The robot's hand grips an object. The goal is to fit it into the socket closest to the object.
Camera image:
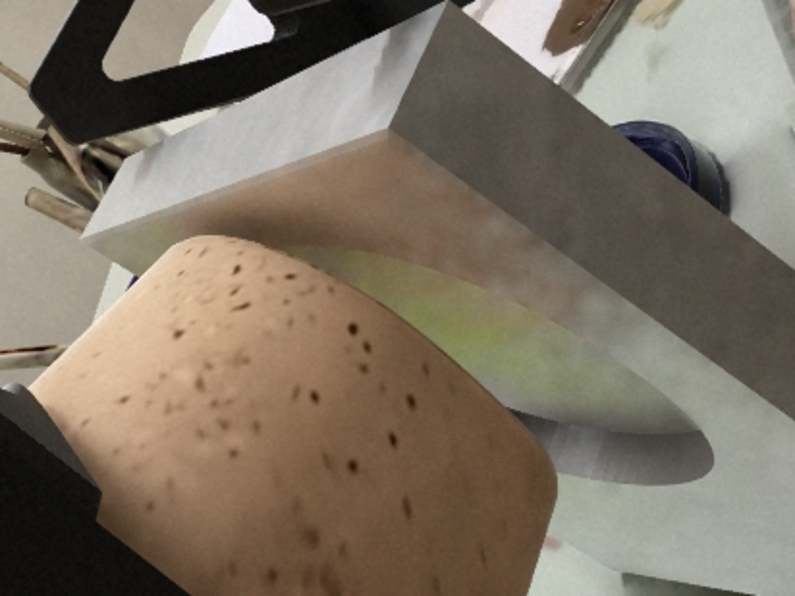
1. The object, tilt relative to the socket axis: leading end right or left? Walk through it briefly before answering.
Leading end at [355, 368]
30 mm back along its center line: [261, 519]
If it were straight, that would be at [283, 532]
The difference has a component of 25.0 px left
At about 6.15 px/mm, that's 25.0 / 6.15 = 4.1 mm
Its back end leans asin(4.1 / 30) = 8° that way, so its leading end points right
Answer: Right
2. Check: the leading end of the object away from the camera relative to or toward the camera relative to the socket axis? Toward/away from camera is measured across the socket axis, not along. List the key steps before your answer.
Leading end at [355, 368], socket at [459, 374]
Gap along the axis ≈ 7.1 mm
Pushed straight in, it lands at [371, 332]
Its miss has a component of 2.9 px toward the camera
Scale that way ≈ 1.66 px/mm
Offset = 2.9 / 1.66 = 1.7 mm
Answer: Toward
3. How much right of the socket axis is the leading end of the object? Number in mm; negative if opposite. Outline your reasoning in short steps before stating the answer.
Leading end at [355, 368], socket at [459, 374]
Gap along the axis ≈ 7.1 mm
Pushed straight in, it lands at [371, 332]
Its miss has a component of 97.3 px left
Scale that way ≈ 5.77 px/mm
Offset = 97.3 / 5.77 = 16.9 mm
Answer: -16.9
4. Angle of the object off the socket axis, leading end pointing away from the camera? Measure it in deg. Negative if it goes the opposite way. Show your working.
If it were straight, the object would be seen about 75° from end-on
It's seen about 74° from end-on
Its back end leans 75 - 74 = 1° toward the camera, so its leading end points away from the camera
Answer: 1
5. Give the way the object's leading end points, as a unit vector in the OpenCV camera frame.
[0.53, -0.74, 0.41]
